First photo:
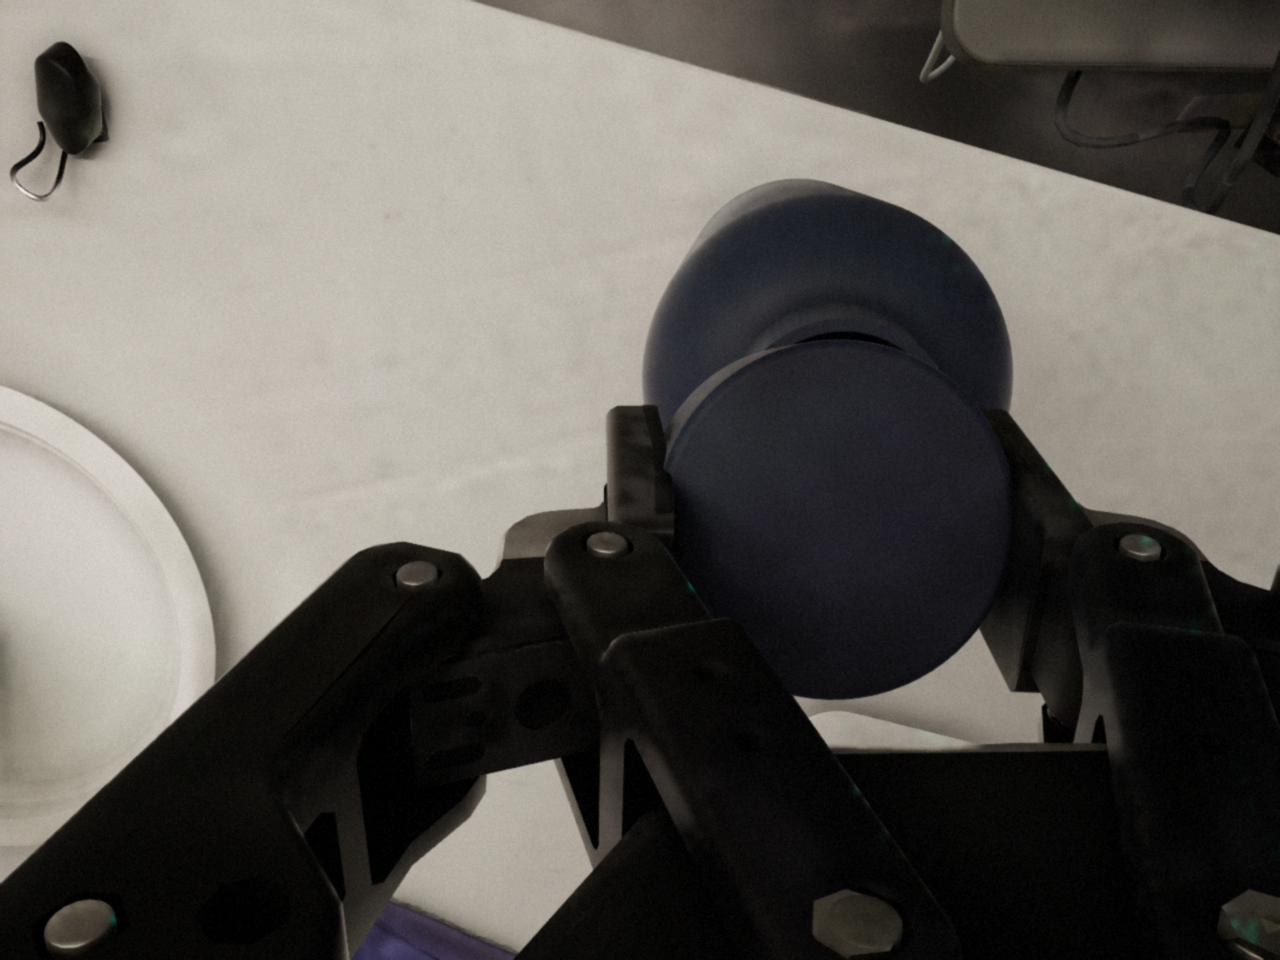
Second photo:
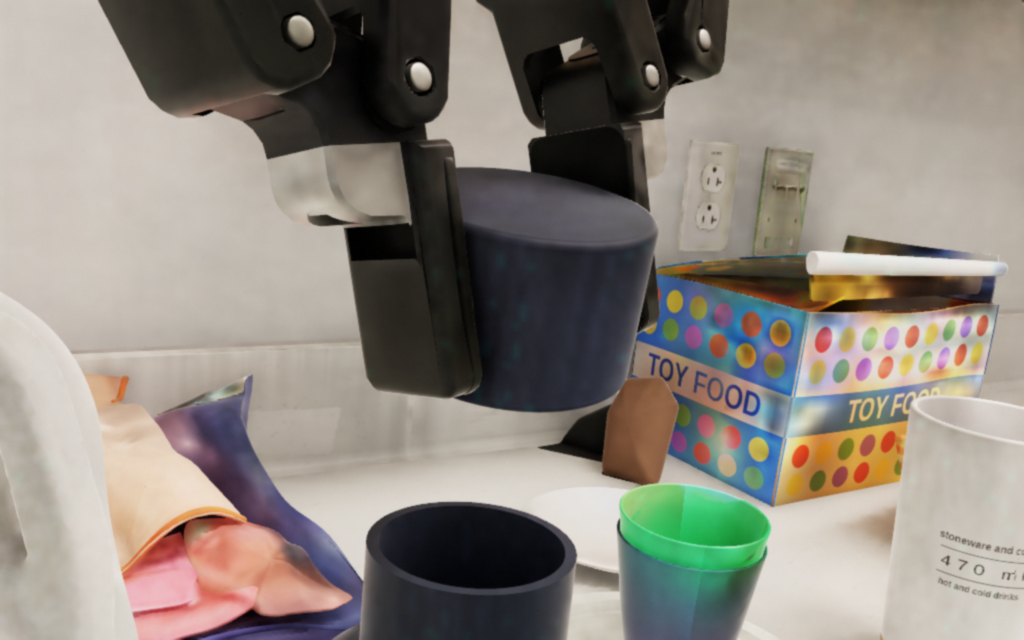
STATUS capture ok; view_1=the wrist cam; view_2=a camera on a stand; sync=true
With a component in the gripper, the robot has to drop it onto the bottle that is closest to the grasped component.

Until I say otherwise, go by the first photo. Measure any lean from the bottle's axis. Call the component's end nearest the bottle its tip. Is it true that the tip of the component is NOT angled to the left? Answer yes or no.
no
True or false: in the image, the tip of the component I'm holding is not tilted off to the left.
False
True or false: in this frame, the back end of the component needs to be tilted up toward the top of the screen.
False
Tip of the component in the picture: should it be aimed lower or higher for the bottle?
higher
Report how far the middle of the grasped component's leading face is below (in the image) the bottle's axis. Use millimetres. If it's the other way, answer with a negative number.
2.9
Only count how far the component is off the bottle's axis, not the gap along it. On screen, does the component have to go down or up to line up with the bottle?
Up
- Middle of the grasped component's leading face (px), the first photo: (801, 499)
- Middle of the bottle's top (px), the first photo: (841, 431)
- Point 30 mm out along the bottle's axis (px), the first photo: (856, 477)
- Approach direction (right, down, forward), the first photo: [0.08, -0.25, 0.97]
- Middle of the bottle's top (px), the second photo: (472, 543)
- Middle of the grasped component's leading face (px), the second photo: (506, 355)
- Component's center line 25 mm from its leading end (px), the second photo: (528, 218)
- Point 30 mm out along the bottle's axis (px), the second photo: (487, 375)
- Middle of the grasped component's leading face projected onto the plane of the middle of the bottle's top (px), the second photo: (490, 526)
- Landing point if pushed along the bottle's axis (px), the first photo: (793, 448)
